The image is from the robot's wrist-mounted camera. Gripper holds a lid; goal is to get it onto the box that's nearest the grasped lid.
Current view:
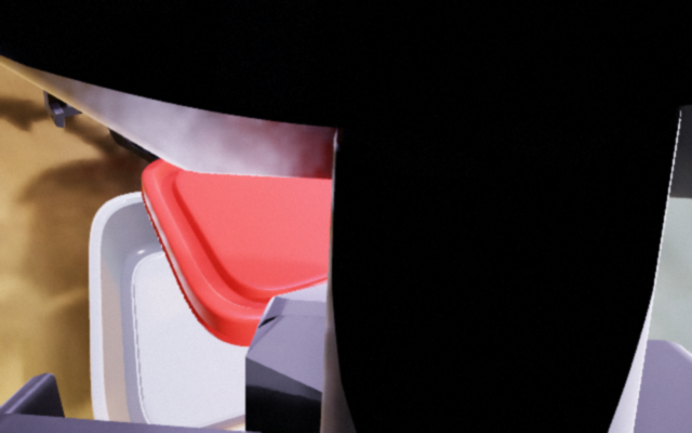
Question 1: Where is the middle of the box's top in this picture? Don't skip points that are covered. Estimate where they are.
(213, 292)

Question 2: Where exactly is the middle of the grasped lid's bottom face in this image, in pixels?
(285, 211)

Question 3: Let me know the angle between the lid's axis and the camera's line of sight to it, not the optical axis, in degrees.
59 degrees

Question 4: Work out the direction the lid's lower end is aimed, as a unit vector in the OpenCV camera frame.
[-0.06, 0.85, 0.52]

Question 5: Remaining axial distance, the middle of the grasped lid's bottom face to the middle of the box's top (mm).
53.4 mm

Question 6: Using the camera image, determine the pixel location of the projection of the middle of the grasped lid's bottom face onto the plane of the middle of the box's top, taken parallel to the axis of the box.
(267, 262)

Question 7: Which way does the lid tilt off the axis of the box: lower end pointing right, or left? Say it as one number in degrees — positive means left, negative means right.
-15

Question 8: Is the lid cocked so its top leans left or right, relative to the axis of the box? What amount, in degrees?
Left, 15 degrees

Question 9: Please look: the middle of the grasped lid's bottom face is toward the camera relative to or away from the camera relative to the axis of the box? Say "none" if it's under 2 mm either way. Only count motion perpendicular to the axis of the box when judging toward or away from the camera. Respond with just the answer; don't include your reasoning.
Away

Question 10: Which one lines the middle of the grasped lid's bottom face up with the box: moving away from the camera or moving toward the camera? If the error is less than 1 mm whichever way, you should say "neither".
Toward

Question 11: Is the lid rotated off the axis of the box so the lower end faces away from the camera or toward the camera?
Toward

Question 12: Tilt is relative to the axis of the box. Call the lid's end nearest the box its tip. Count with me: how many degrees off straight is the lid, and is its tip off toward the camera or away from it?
21 degrees, toward the camera.

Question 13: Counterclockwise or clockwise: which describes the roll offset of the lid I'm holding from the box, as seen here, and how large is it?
Counterclockwise, 9°.

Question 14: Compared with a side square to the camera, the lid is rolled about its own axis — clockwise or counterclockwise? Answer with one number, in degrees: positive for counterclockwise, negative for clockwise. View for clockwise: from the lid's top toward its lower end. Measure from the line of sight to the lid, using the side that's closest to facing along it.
25
